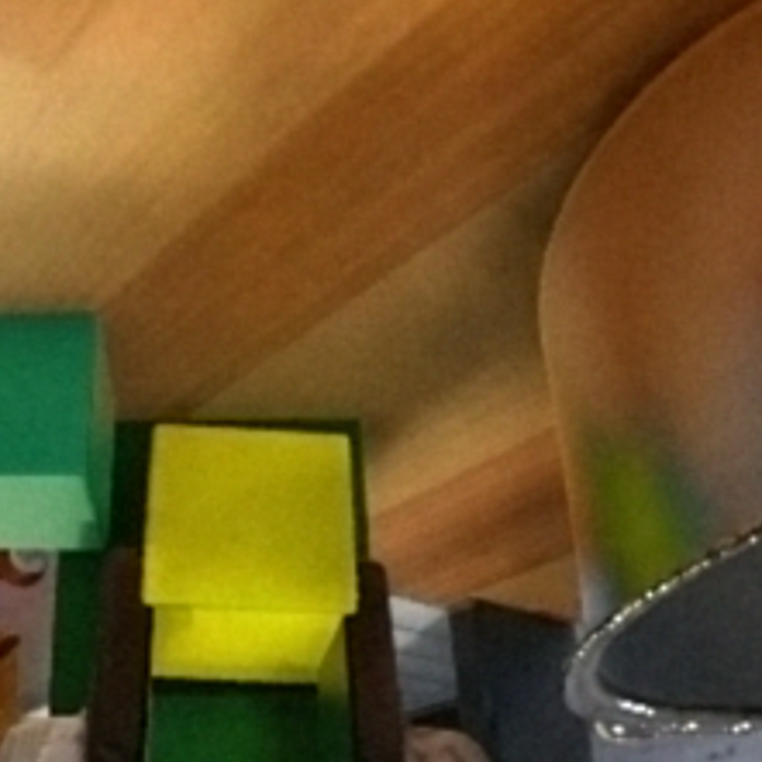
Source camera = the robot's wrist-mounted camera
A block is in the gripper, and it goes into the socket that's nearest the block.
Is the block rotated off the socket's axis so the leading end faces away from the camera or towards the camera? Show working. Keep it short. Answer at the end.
If it were straight, the block would be seen about 20° from end-on
It's seen about 25° from end-on
Its tail end leans 25 - 20 = 5° away from the camera, so its leading end points towards the camera
Answer: towards
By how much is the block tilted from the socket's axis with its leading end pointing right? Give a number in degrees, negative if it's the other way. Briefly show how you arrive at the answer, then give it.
Leading end at (233, 598)
20 mm back along its center line: (245, 543)
If it were straight, that would be at (233, 552)
The difference has a component of 11.4 px right
At about 6.79 px/mm, that's 11.4 / 6.79 = 1.7 mm
Its tail end leans asin(1.7 / 20) = 5° that way, so its leading end points left
Answer: -5
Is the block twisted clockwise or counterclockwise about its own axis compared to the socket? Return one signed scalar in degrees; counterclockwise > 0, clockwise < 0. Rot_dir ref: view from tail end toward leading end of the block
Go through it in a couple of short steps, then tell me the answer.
Across its leading end, its midline runs from (144, 593) to (321, 602)
Matched to the socket, that would run from (144, 595) to (320, 599)
So it's rolled about 2° clockwise
Answer: -2
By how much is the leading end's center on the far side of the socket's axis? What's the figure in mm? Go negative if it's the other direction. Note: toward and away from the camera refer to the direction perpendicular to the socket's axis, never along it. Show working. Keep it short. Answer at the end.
Leading end at (233, 598), socket at (235, 608)
Gap along the axis ≈ 6.7 mm
Pushed straight in, it lands at (233, 611)
Its miss has a component of 3.3 px towards the camera
Scale that way ≈ 5.5 px/mm
Offset = 3.3 / 5.5 = 0.6 mm
Answer: -0.6
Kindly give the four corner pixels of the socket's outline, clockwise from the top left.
(147, 526), (320, 525), (328, 693), (143, 694)
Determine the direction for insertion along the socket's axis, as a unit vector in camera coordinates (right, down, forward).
[0.01, 0.51, 0.86]
